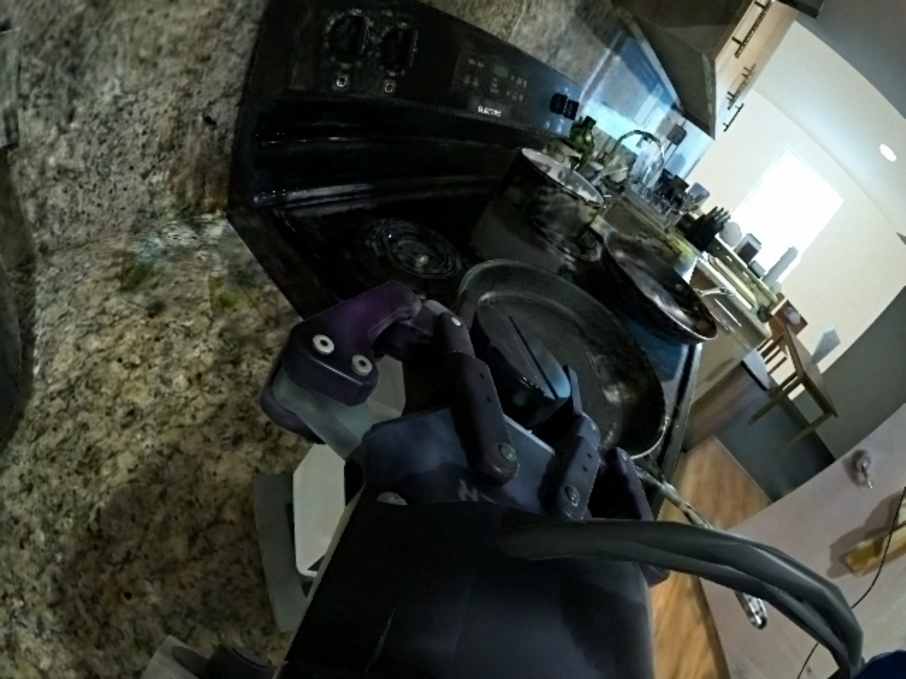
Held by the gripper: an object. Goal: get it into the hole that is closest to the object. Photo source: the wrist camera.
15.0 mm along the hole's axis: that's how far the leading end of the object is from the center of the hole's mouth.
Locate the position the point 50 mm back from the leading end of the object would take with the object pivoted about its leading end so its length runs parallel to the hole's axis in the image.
(362, 504)

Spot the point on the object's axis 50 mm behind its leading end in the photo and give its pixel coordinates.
(383, 493)

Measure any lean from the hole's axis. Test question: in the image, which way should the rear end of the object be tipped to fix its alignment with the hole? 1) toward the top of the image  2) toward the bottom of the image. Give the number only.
2

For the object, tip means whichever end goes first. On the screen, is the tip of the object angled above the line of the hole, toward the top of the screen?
No

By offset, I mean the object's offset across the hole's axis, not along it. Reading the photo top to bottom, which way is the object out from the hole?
Toward the top

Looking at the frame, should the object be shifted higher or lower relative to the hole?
Lower

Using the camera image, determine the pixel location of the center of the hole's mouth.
(345, 538)

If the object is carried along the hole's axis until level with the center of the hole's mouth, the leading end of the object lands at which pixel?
(340, 534)

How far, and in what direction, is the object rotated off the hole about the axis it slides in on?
11 degrees clockwise

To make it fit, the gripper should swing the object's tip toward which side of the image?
Right

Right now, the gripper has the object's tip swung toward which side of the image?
Left

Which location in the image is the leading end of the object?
(344, 528)
